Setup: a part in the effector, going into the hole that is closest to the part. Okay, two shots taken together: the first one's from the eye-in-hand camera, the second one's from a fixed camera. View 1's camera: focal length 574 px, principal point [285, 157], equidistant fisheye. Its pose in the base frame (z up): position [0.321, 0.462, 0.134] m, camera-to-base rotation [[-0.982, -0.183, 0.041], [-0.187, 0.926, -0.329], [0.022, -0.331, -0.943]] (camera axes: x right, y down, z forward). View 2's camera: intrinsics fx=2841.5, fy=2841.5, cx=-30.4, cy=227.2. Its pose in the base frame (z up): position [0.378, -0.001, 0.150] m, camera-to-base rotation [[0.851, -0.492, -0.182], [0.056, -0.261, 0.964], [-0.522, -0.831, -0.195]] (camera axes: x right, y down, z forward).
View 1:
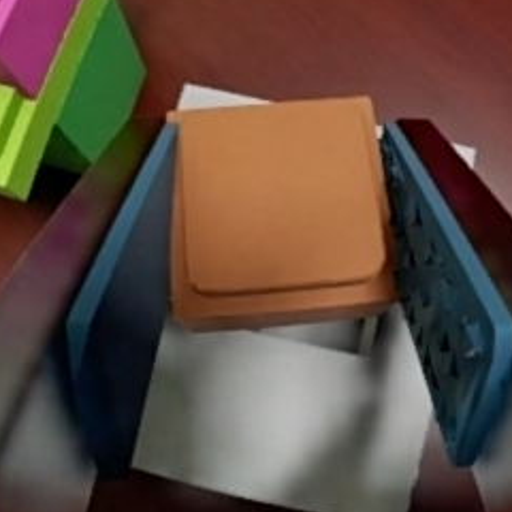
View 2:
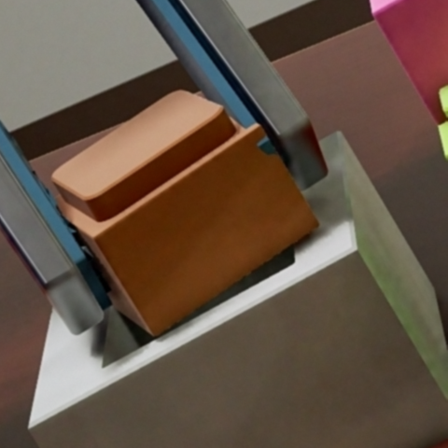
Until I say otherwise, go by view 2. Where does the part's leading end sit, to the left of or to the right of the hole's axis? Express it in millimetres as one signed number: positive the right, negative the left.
+3.0
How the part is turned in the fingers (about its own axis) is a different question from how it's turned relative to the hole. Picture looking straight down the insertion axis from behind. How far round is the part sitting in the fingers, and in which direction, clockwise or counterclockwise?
5° counterclockwise
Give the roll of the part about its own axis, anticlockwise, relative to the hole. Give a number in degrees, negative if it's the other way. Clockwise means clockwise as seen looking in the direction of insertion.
+19
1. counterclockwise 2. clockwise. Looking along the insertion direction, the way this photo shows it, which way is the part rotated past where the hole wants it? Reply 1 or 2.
1
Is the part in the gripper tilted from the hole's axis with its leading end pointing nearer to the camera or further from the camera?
further
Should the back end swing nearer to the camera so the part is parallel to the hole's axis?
no
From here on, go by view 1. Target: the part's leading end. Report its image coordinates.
[276, 235]
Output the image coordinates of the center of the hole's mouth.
[293, 240]
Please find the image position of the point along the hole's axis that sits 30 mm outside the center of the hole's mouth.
[301, 194]
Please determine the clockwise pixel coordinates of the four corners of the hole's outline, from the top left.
[223, 129], [405, 170], [369, 357], [173, 311]
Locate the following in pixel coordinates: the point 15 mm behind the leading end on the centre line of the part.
[278, 209]
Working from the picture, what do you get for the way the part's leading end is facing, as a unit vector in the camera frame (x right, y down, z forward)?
[-0.03, 0.39, 0.92]
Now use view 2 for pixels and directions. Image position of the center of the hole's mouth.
[198, 283]
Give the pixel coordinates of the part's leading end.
[208, 263]
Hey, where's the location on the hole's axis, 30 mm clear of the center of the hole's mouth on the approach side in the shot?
[103, 127]
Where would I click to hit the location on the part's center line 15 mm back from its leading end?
[161, 187]
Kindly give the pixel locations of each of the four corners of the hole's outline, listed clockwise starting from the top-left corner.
[110, 301], [291, 201], [295, 263], [101, 369]
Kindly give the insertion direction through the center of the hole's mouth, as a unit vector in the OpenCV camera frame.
[0.52, 0.83, 0.20]
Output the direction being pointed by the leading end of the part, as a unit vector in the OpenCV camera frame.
[0.52, 0.82, 0.26]
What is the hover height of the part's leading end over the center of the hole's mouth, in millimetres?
2.1
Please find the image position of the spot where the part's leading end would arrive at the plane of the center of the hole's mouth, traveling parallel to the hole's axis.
[214, 273]
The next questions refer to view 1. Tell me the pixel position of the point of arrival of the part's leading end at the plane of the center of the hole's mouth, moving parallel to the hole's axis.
[276, 238]
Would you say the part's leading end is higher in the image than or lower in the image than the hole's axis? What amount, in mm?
0.3 mm higher
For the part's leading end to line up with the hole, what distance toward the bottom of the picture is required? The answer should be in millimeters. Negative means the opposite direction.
+0.3
